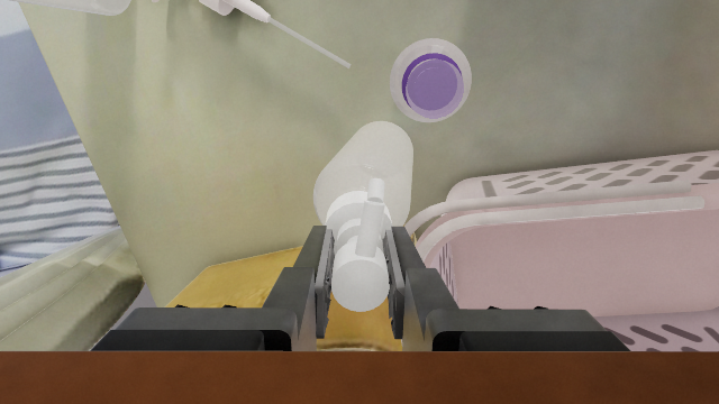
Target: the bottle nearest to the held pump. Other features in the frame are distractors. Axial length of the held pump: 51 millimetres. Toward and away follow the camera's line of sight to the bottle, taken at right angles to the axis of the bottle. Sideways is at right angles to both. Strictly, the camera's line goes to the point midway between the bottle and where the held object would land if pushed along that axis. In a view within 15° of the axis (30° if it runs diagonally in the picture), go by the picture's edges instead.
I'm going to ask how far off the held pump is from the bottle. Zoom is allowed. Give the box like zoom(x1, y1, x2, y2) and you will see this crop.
zoom(230, 90, 440, 300)
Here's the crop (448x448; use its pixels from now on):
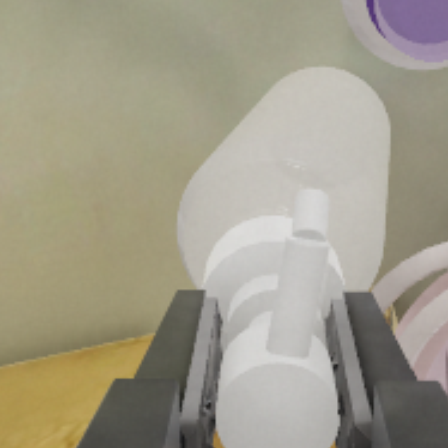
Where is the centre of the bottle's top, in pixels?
(270, 258)
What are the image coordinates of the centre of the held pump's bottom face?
(272, 281)
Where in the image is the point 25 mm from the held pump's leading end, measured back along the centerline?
(276, 331)
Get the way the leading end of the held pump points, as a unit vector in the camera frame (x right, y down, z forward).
[-0.02, -0.26, 0.96]
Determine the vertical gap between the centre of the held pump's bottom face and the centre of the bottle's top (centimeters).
1.82
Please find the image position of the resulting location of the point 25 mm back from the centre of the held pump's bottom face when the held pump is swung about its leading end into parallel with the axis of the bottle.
(249, 341)
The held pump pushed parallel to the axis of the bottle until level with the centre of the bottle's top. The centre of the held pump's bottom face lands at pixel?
(285, 247)
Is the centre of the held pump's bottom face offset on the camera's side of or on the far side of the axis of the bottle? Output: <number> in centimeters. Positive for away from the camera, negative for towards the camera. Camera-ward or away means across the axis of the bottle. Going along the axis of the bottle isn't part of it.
-0.35
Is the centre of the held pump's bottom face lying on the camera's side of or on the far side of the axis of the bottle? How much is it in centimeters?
0.35 cm to the camera's side
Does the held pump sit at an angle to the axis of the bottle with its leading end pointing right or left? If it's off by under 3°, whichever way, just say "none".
Left
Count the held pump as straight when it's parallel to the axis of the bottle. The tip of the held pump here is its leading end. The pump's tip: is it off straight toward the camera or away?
Away, by 7°.
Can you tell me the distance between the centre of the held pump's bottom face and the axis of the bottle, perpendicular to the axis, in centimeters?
0.41
